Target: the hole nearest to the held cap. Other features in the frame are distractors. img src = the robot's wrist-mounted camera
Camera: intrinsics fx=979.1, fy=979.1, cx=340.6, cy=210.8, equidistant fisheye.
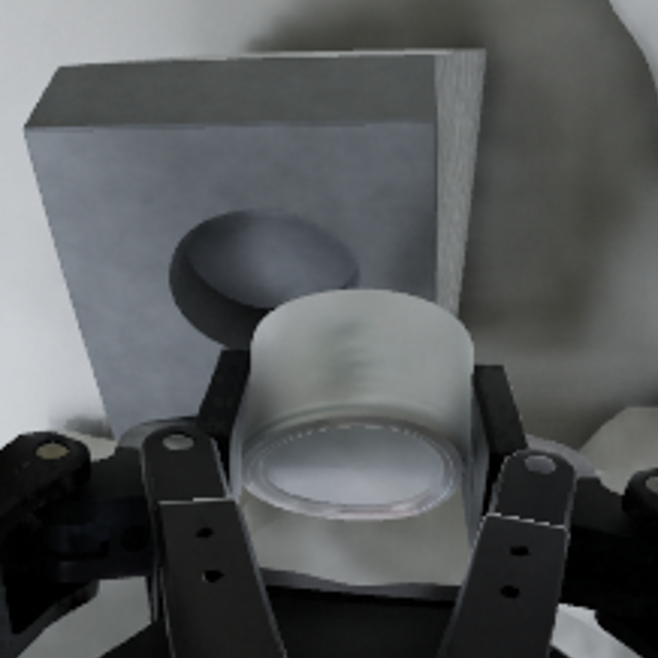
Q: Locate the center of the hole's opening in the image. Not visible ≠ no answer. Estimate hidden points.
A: [265, 287]
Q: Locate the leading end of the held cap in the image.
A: [362, 356]
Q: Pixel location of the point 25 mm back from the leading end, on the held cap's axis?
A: [357, 466]
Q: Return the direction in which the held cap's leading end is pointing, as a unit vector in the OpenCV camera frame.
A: [0.05, -0.73, 0.68]
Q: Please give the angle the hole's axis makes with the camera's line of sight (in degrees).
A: 42.3°
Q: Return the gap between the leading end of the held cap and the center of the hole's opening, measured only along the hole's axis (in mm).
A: 32.3 mm
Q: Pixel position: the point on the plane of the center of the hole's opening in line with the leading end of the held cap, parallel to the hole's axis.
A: [367, 252]
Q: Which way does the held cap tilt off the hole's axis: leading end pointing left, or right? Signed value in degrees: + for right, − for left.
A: -0.9
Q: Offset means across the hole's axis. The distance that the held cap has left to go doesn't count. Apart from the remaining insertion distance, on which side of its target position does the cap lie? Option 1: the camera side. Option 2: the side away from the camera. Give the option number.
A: 1
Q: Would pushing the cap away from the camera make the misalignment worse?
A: No
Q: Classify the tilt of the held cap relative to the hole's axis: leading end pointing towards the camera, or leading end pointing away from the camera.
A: Towards
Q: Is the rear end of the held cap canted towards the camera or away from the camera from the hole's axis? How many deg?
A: Away, 9.4°
